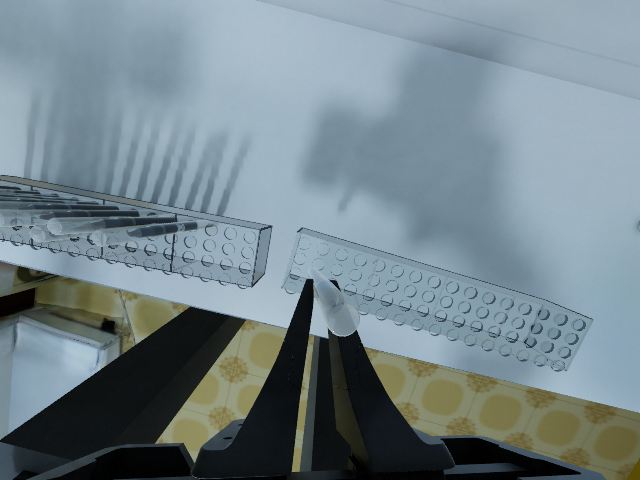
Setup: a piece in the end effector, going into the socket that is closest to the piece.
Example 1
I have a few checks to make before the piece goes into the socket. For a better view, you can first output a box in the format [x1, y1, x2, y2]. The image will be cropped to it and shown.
[280, 230, 380, 330]
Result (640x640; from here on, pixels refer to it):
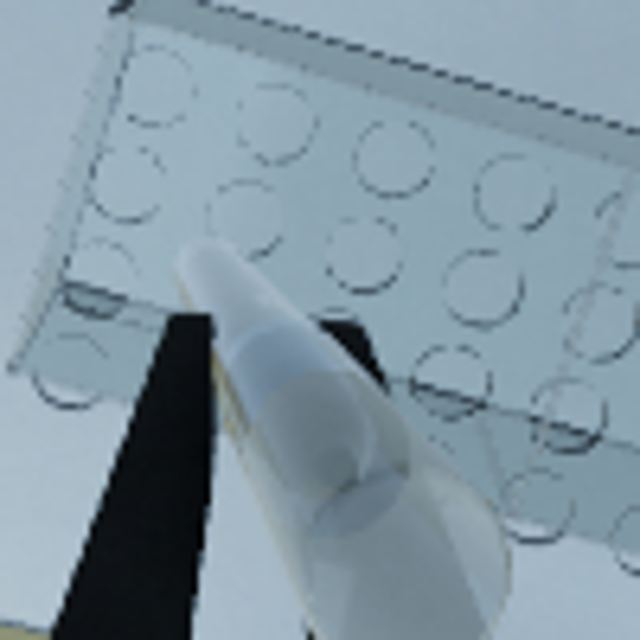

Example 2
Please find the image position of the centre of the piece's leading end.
[208, 270]

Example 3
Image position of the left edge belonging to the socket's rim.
[206, 220]

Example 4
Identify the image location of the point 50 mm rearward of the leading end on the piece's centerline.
[240, 320]

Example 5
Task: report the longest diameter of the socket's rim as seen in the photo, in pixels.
77 px

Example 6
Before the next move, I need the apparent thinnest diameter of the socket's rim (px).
74 px

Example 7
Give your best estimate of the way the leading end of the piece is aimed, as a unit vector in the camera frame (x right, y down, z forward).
[-0.10, 0.05, 0.99]

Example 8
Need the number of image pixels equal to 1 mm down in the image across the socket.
6.4

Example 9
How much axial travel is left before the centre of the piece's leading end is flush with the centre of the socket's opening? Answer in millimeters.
Can't tell exactly when looking along the axis: roughly 16 to 38 mm. A look from the side would settle it.

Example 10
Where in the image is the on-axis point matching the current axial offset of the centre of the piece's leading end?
[239, 254]

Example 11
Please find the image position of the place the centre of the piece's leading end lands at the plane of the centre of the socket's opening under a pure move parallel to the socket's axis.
[217, 234]

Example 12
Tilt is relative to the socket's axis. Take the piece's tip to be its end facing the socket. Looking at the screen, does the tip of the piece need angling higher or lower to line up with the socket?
Higher

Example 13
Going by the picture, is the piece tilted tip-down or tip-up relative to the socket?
tip-down

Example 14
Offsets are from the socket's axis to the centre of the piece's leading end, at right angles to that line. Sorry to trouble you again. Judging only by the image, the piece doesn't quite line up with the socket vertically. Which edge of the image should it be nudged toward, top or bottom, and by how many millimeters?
Top, 2.2 mm

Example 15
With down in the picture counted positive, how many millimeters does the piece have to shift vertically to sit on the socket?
-2.2 mm

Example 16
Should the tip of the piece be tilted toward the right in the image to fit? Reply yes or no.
yes
